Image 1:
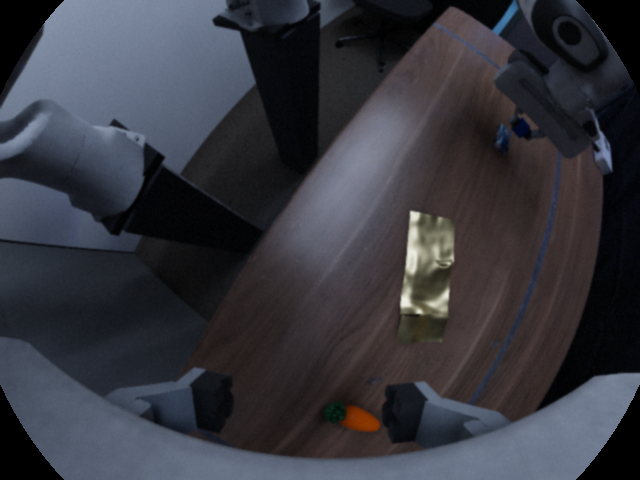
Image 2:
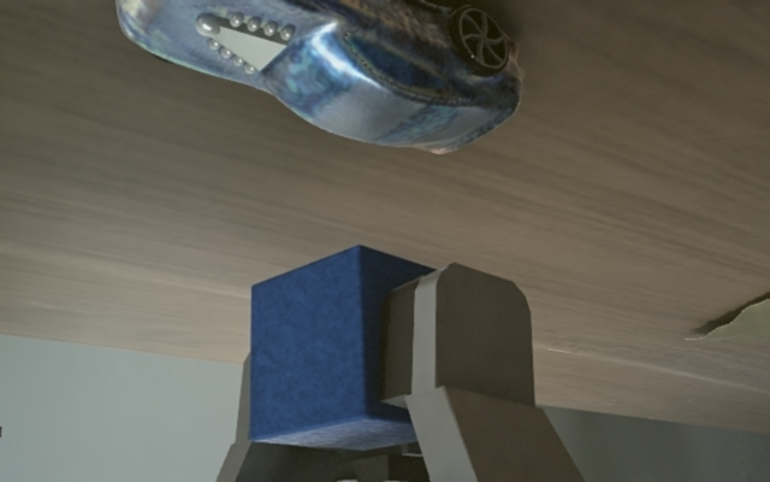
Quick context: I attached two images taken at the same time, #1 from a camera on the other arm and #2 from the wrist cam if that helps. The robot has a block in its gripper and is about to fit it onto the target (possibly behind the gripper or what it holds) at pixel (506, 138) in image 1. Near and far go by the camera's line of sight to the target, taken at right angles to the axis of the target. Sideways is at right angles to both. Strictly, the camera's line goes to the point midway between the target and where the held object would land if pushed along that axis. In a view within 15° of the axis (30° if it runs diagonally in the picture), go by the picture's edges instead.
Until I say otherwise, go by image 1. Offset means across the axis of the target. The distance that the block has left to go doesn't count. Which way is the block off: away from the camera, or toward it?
away

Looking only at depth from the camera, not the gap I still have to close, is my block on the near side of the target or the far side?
It's on the far side.

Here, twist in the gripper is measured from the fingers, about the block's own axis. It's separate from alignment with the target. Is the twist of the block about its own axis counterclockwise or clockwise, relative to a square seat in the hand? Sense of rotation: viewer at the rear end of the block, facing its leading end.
Clockwise

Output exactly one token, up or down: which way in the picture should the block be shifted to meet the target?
down

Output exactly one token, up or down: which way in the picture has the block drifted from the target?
up
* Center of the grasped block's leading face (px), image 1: (516, 130)
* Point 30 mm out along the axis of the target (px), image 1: (515, 132)
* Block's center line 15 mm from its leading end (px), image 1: (521, 127)
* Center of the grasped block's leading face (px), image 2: (358, 281)
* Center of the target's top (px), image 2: (373, 121)
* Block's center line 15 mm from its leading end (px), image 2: (362, 372)
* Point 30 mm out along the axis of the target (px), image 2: (378, 277)
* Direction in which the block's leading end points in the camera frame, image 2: [-0.05, -0.93, 0.35]
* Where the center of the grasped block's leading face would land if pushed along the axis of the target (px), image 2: (355, 108)
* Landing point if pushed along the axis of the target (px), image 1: (507, 137)

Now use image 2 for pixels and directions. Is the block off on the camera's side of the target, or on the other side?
the camera's side

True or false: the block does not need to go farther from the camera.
False
